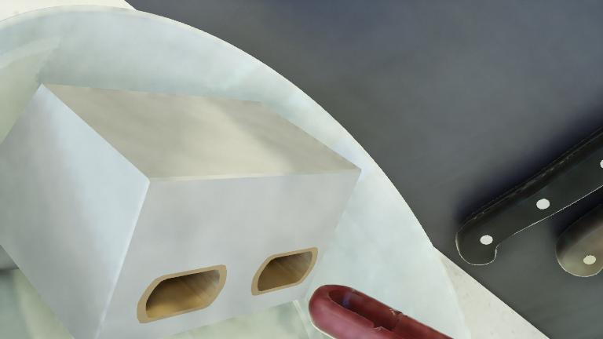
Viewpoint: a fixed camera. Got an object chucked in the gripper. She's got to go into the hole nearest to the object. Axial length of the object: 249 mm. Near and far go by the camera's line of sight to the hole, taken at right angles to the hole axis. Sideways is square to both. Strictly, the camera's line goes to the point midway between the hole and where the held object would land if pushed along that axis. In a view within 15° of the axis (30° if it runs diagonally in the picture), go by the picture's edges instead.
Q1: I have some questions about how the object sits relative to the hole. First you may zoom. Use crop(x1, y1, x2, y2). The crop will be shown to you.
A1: crop(220, 129, 430, 339)
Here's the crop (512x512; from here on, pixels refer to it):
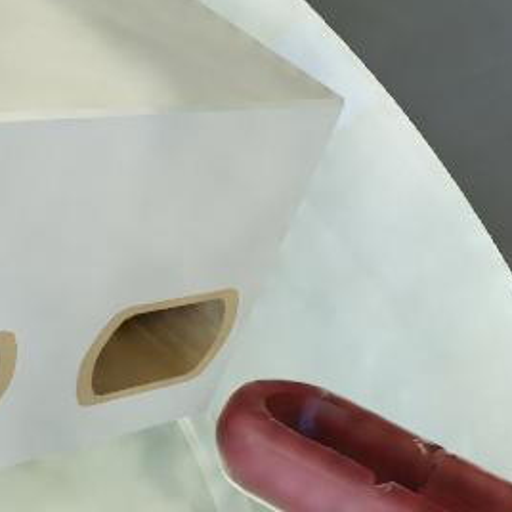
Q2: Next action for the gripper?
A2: Swing the object's rear end 11.1° toward the bottom of the picture, pivoting on its leading end. Then slide it straight in.
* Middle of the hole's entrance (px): x=160, y=346
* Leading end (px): x=229, y=408
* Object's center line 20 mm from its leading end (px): x=375, y=486
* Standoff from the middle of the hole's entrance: 12.4 mm
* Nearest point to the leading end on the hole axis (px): x=231, y=406
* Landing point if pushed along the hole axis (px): x=158, y=347
